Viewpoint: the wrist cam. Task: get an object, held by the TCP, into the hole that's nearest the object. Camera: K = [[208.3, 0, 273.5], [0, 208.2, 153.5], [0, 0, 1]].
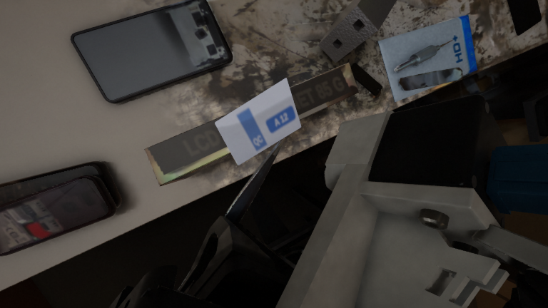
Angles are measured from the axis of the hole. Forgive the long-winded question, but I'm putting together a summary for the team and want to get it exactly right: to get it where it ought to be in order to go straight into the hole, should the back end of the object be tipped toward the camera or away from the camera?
Toward
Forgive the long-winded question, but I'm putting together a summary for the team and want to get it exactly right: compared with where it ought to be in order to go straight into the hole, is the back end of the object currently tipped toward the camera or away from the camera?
Away
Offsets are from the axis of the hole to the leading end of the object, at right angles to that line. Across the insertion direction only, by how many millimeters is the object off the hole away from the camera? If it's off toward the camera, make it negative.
+6.2 mm
